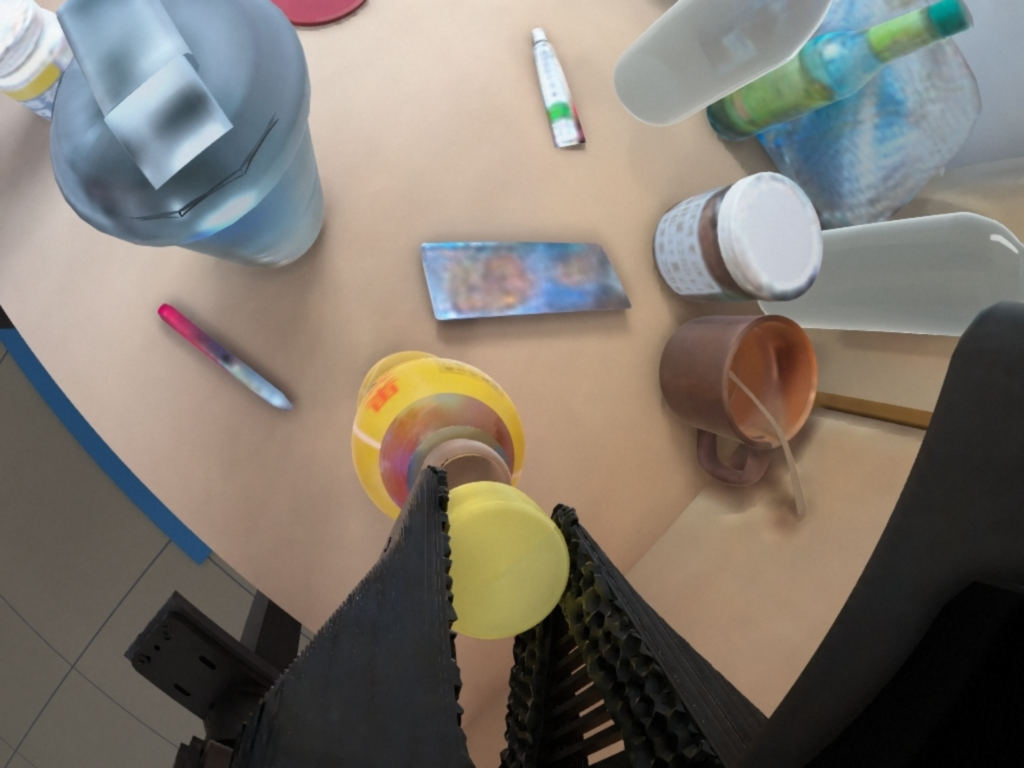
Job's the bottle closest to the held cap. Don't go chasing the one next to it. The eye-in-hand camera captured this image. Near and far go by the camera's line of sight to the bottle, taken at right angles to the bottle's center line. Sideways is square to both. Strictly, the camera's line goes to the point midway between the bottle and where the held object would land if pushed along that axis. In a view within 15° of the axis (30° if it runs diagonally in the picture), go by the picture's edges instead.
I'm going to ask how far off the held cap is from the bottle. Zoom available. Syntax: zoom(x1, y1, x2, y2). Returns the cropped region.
zoom(280, 330, 570, 620)
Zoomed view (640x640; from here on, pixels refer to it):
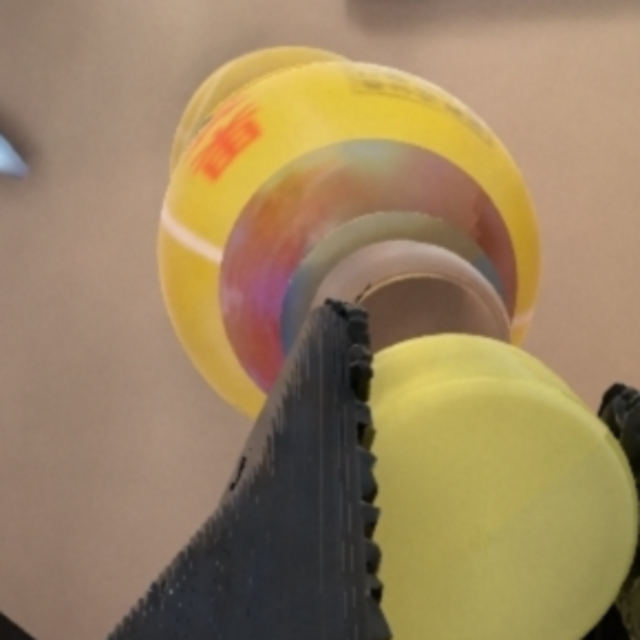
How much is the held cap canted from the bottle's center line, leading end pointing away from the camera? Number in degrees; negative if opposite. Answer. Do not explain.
5
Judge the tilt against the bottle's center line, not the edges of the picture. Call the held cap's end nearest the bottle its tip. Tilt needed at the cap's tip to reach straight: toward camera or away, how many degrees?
Toward, 5°
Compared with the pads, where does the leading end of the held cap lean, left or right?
right
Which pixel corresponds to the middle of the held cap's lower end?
[446, 480]
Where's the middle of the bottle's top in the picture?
[418, 358]
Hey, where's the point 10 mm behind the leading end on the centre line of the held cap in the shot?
[466, 514]
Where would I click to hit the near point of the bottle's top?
[369, 278]
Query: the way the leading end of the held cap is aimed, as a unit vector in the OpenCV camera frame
[-0.24, -0.02, 0.97]
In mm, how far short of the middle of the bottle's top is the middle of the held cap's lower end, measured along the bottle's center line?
35 mm
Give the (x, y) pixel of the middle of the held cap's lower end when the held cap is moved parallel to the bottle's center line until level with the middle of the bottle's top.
[385, 373]
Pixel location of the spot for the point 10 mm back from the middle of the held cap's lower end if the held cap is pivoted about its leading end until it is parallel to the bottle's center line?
[471, 522]
